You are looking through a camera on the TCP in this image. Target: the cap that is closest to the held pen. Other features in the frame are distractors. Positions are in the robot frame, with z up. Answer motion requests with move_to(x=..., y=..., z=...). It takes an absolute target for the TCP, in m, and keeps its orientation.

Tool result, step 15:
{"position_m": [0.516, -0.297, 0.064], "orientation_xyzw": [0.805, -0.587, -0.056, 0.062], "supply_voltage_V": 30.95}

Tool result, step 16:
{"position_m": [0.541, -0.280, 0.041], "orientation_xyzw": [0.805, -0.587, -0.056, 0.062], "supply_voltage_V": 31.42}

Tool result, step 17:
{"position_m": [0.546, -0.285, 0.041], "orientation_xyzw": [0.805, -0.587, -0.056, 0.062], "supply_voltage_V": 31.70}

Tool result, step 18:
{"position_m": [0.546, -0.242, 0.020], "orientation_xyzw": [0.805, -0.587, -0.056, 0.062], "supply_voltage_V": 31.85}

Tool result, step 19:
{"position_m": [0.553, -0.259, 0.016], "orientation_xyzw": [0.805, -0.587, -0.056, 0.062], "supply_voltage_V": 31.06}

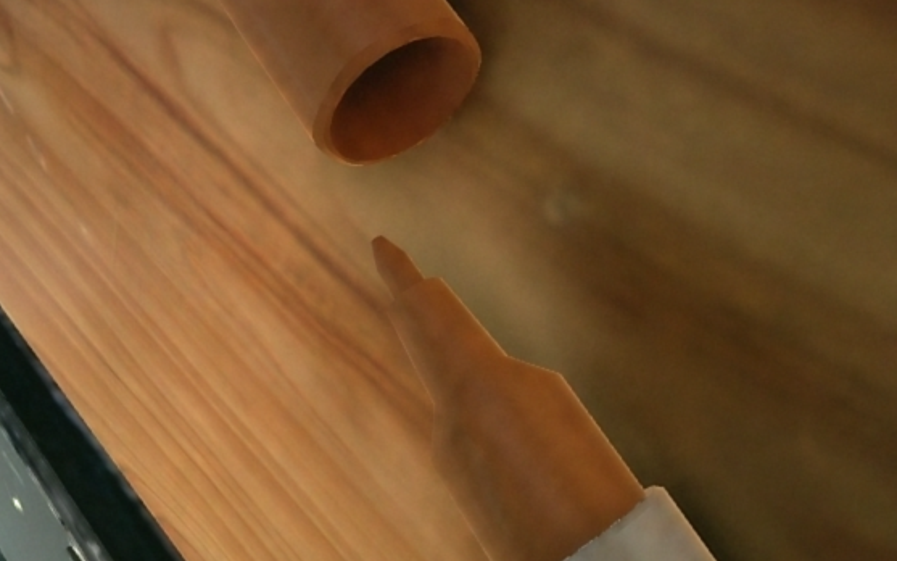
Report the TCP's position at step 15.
[0.516, -0.297, 0.064]
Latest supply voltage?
31.06 V
